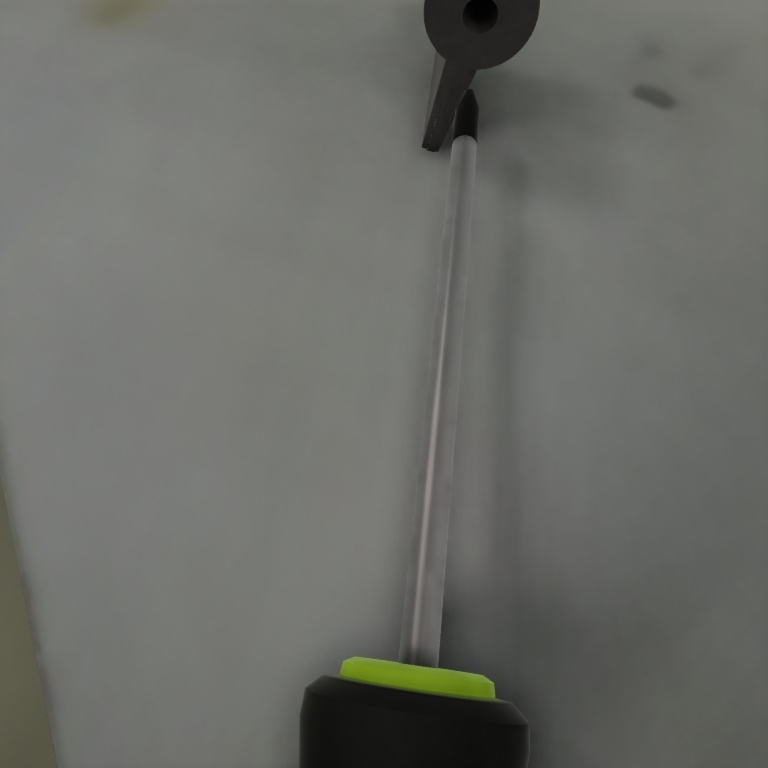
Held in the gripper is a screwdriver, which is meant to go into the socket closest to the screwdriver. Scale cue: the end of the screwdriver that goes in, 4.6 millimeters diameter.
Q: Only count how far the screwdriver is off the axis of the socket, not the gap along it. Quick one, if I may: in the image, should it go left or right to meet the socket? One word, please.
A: right
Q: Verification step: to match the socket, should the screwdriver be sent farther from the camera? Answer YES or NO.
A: NO
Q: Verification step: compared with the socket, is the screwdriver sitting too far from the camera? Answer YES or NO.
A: YES
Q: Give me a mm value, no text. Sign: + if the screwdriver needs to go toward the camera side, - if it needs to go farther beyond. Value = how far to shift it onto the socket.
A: 7
